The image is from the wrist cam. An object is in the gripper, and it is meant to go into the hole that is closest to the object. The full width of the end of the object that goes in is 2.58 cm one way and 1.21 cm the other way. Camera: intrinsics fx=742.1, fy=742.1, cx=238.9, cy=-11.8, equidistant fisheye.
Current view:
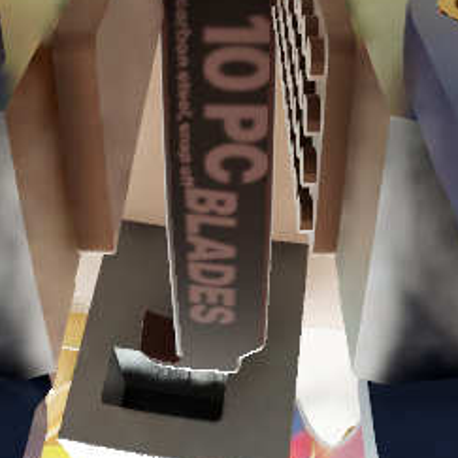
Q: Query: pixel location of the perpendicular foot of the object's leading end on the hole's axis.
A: (159, 352)

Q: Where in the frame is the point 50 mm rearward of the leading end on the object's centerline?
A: (200, 187)

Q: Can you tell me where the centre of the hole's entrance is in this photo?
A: (165, 384)

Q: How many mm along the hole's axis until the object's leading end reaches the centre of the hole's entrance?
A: 23.9 mm

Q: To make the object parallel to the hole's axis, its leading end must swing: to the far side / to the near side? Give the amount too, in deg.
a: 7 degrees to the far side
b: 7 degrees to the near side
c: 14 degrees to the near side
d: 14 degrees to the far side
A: d

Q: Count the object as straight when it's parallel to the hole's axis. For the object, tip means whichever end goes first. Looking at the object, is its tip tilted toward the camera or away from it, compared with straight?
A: toward

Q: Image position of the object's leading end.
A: (204, 352)

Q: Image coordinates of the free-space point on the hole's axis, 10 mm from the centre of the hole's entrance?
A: (162, 372)

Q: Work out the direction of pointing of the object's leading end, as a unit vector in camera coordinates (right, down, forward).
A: [-0.02, 0.89, 0.46]

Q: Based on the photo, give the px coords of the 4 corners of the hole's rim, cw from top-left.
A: (112, 346), (229, 364), (220, 423), (99, 403)

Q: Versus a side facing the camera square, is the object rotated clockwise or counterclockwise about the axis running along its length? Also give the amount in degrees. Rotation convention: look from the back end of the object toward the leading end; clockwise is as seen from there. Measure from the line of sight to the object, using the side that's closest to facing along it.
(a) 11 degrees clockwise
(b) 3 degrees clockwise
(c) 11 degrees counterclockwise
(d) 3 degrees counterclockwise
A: b

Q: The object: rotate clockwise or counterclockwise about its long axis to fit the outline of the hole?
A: clockwise

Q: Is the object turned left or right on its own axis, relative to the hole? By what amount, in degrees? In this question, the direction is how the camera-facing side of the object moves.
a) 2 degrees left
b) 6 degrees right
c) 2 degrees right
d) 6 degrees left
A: b

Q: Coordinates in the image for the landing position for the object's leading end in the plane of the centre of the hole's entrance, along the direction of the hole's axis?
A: (204, 384)
